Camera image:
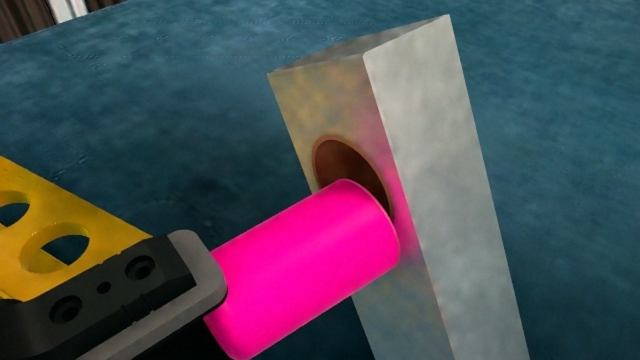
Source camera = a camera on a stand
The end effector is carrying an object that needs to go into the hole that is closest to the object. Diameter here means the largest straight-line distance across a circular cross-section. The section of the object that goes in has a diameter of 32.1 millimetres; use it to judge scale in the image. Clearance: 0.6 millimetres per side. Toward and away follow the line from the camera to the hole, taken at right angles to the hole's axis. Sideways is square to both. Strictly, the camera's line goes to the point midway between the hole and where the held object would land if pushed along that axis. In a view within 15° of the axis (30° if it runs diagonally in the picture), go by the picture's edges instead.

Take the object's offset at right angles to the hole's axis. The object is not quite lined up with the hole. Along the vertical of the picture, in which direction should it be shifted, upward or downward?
Upward
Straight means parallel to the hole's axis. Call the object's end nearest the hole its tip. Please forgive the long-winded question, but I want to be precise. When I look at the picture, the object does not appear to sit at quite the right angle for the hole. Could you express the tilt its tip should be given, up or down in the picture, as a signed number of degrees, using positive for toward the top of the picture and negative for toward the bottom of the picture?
+2°
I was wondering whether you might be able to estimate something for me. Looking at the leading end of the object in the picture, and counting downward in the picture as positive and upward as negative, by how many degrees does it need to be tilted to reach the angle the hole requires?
-2°
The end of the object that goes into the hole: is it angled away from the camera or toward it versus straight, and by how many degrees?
Toward the camera, 4°
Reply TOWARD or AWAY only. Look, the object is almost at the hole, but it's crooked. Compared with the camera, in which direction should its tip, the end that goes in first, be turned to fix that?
AWAY
